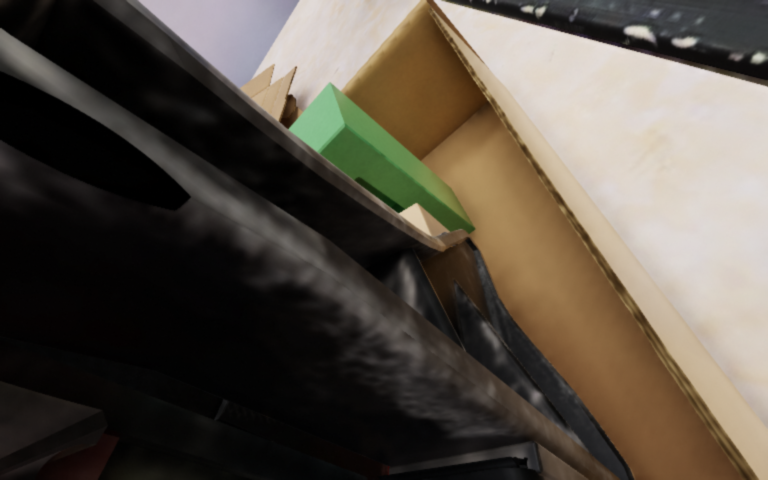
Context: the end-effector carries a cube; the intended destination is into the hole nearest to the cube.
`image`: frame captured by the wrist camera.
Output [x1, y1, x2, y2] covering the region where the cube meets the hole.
[220, 40, 510, 330]
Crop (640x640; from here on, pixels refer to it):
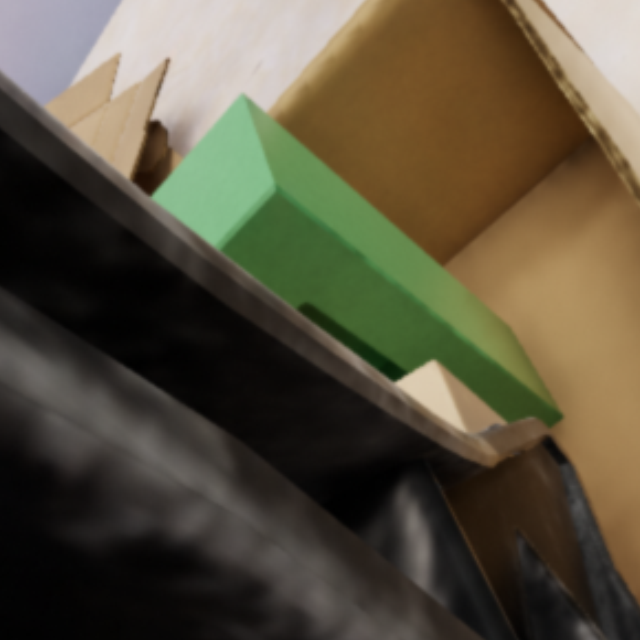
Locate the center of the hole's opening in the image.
(308, 415)
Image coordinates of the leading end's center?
(397, 439)
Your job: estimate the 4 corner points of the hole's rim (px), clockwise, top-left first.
(164, 436), (305, 300), (442, 396), (310, 505)
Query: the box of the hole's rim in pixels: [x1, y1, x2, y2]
[164, 300, 442, 505]
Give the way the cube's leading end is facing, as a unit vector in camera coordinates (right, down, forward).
[-0.28, -0.83, 0.49]
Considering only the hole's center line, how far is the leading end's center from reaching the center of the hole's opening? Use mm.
16 mm
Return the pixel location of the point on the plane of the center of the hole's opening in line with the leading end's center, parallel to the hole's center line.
(372, 375)
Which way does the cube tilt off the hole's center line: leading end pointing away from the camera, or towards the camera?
Towards
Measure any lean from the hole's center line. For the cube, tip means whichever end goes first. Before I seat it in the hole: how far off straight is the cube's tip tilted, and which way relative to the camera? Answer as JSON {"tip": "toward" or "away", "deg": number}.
{"tip": "toward", "deg": 13}
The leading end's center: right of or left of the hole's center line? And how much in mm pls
13 mm right
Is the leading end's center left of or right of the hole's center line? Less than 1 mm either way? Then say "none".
Right
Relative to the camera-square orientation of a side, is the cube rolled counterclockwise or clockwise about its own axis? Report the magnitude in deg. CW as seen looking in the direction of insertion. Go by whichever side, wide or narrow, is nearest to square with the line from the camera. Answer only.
20 deg counterclockwise
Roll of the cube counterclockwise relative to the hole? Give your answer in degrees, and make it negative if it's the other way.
-7
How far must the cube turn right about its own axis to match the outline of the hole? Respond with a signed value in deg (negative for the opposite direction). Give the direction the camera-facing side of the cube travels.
-7
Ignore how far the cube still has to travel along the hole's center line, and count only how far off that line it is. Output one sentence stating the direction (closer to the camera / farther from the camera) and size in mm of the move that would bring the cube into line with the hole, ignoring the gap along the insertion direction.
Move it 4 mm farther from the camera.
